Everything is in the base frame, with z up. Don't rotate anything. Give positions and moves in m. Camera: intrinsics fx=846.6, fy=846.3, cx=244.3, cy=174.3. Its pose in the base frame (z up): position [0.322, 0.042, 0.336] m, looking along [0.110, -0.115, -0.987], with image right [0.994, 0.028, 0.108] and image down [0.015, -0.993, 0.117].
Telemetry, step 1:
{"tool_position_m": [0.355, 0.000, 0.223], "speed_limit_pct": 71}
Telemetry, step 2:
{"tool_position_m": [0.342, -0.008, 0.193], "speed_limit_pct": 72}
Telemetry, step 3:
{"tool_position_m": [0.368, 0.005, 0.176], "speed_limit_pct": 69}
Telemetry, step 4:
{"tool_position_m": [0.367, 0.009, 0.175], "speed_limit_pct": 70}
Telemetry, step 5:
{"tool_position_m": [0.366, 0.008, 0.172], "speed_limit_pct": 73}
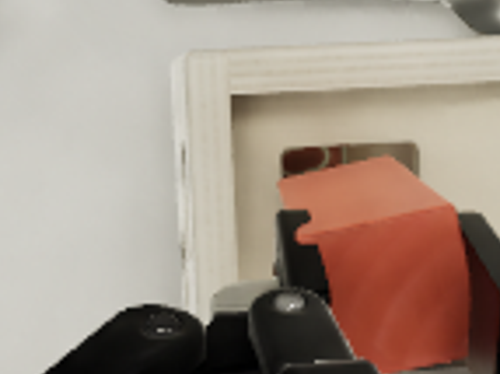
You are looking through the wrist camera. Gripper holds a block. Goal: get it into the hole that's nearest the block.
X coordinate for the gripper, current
0.366
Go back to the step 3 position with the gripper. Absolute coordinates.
[0.368, 0.005, 0.176]
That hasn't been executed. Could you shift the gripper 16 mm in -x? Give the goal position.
[0.350, 0.008, 0.172]
